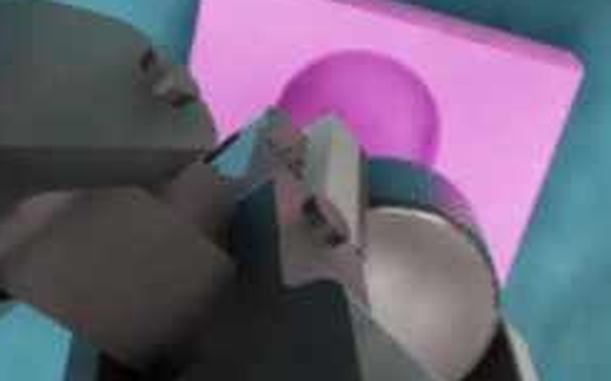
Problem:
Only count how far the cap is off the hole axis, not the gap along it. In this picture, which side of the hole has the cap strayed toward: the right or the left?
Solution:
It has strayed toward the right.
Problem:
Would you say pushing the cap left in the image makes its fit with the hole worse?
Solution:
No
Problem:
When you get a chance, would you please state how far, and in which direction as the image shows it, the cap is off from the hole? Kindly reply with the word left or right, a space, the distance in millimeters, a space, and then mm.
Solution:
right 3.6 mm
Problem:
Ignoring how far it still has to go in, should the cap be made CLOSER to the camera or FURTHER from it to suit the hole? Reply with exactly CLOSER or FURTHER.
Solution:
CLOSER
